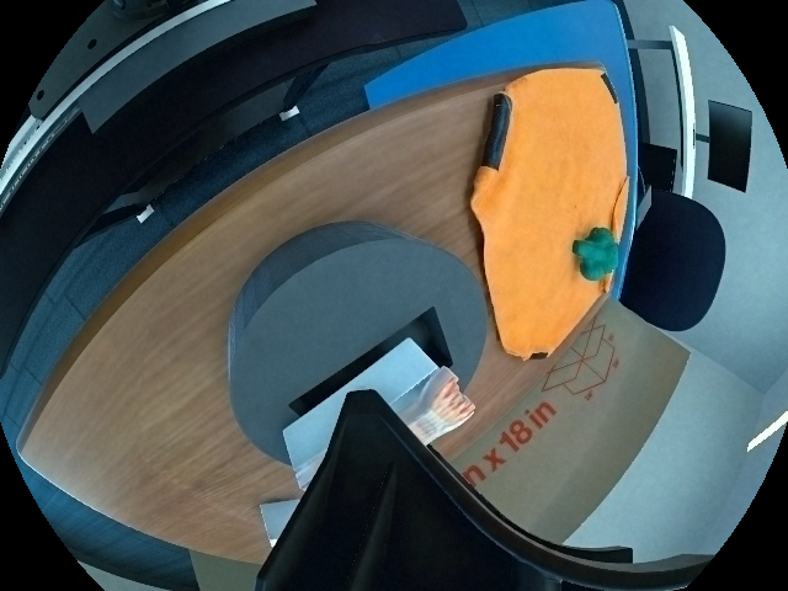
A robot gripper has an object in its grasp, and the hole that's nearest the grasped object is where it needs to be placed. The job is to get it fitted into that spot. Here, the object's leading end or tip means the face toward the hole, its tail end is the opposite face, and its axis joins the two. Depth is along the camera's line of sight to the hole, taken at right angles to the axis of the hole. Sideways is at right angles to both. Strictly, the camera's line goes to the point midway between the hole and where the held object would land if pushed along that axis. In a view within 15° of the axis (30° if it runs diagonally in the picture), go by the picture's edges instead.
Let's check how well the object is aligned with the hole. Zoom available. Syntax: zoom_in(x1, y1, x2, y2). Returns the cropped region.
zoom_in(230, 240, 540, 550)
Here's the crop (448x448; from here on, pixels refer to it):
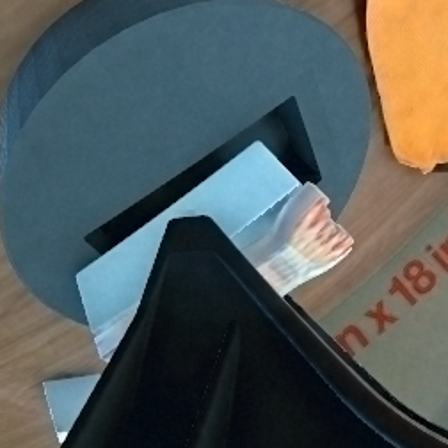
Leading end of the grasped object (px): x=193, y=238
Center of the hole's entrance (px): x=217, y=208
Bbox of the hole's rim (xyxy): [81, 94, 322, 297]
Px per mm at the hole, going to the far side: 2.1
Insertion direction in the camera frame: [-0.48, -0.39, 0.79]
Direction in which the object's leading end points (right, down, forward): [-0.46, -0.41, 0.79]
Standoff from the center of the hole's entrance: 0.0018 m
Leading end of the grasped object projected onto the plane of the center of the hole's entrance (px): x=190, y=234
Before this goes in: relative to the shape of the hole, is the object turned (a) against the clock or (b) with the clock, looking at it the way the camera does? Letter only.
a
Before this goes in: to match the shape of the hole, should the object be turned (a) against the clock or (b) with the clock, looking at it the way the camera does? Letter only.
b
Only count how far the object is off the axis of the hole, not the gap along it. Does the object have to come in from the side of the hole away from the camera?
Yes
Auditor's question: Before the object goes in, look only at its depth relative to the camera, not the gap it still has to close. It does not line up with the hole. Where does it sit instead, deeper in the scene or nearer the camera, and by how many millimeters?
Deeper in the scene, 3.5 mm
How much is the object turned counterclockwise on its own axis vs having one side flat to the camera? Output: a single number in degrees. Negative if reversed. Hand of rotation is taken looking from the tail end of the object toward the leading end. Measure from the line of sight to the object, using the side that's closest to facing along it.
12
